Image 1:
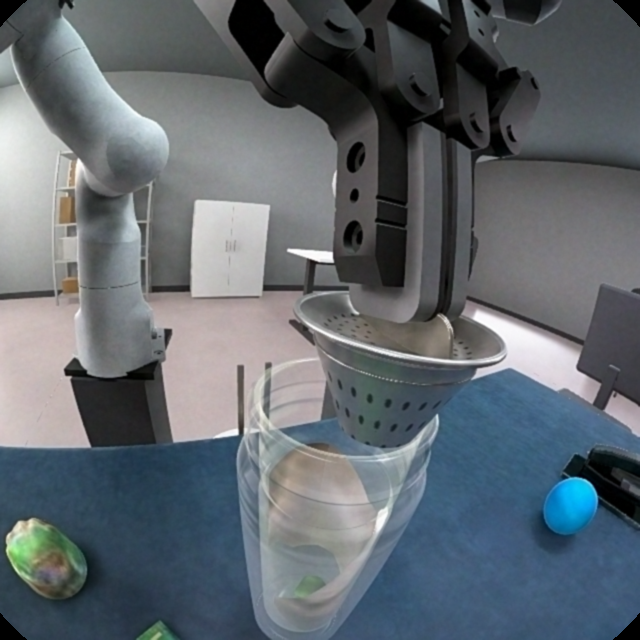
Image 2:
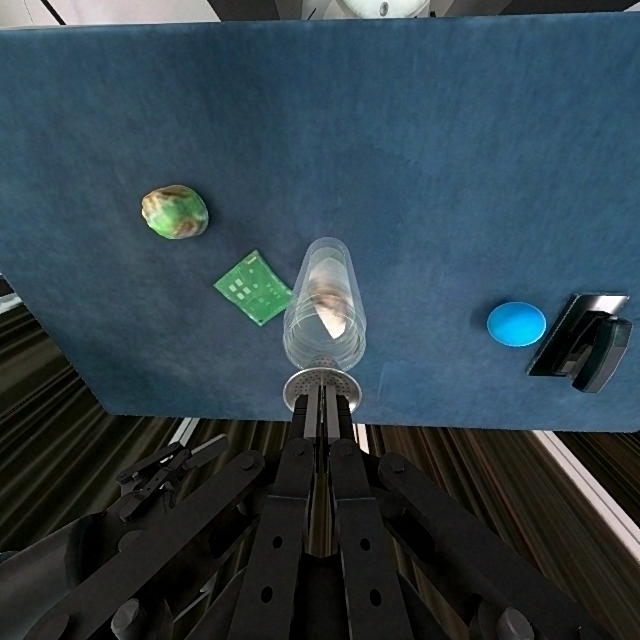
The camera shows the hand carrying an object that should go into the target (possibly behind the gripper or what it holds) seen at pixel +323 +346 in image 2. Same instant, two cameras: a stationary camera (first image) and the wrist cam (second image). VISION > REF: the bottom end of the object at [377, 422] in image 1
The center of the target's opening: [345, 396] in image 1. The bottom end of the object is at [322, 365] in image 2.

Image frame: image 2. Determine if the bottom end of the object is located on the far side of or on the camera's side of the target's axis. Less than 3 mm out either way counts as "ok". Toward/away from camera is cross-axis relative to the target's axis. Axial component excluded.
far side
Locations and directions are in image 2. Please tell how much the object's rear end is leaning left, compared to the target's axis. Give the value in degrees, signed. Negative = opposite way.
-1
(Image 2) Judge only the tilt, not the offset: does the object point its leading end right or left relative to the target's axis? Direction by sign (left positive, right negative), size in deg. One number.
1
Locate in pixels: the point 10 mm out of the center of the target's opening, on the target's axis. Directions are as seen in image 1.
[351, 365]
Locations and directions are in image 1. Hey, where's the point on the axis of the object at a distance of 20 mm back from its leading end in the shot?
[396, 347]
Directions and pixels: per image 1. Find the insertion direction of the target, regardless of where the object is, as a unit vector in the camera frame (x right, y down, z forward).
[-0.12, 0.95, 0.30]
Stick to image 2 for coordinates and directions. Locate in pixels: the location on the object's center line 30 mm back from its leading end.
[322, 401]
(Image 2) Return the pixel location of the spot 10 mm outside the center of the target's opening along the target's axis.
[323, 356]
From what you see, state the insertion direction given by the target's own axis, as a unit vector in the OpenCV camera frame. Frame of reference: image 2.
[0.04, -0.51, 0.86]
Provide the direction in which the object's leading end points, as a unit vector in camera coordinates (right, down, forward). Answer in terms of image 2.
[0.02, -0.51, 0.86]
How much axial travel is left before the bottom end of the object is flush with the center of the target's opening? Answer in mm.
1.8 mm
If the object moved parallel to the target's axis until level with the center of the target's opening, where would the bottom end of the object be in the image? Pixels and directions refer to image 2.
[322, 364]
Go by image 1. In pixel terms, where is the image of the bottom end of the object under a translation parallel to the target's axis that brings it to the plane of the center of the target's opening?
[375, 427]
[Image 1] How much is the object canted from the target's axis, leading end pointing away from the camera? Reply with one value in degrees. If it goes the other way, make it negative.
-1
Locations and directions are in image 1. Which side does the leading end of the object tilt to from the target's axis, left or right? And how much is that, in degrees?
left, 1 deg
